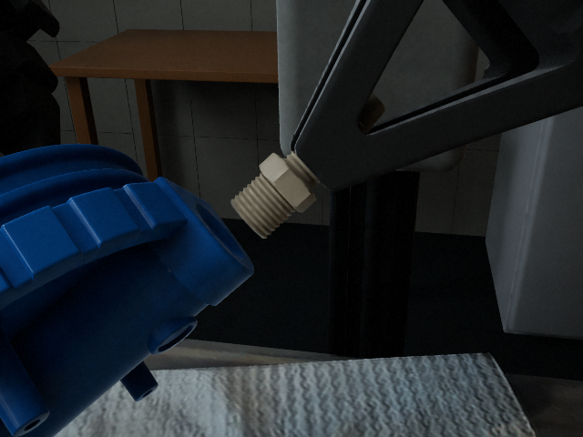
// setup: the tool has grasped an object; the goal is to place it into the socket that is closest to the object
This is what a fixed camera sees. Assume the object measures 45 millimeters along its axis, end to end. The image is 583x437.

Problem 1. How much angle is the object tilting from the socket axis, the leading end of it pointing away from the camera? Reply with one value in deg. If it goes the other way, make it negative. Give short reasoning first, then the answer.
If it were straight, the object would be seen about 84° from end-on
It's seen about 85° from end-on
Its tail end leans 85 - 84 = 1° further from the camera, so its leading end points nearer to the camera
So: -1
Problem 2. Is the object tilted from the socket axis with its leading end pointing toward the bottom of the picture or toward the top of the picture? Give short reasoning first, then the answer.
Leading end at (247, 220)
30 mm back along its center line: (334, 140)
If it were straight, that would be at (337, 143)
The difference has a component of 3.8 px toward the top of the picture
At about 3.98 px/mm, that's 3.8 / 3.98 = 1.0 mm
Its tail end leans asin(1.0 / 30) = 2° that way, so its leading end points toward the bottom of the picture
So: Down
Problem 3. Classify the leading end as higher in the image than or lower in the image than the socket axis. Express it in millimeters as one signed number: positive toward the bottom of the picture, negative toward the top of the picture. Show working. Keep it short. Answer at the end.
Leading end at (247, 220), socket at (219, 230)
Gap along the axis ≈ 7.3 mm
Pushed straight in, it lands at (225, 238)
Its miss has a component of 9.9 px toward the bottom of the picture
Scale that way ≈ 3.92 px/mm
Offset = 9.9 / 3.92 = 2.5 mm
So: 2.5
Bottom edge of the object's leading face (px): (264, 239)
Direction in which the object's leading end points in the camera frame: [-0.74, 0.67, 0.04]
